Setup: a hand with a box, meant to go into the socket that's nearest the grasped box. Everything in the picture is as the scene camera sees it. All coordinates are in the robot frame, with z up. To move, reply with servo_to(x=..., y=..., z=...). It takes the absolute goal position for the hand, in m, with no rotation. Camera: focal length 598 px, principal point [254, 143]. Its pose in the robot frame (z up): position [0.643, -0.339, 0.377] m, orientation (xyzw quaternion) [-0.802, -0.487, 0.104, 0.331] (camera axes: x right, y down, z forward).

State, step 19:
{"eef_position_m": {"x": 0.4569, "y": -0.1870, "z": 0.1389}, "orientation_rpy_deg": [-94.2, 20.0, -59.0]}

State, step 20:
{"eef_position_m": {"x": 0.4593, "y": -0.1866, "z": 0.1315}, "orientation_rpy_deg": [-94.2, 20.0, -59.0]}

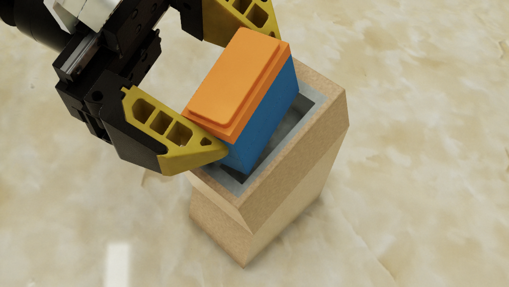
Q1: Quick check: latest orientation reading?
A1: [-94.2, 20.0, -59.0]

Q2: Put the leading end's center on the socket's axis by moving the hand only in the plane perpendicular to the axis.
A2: servo_to(x=0.4621, y=-0.1853, z=0.1321)
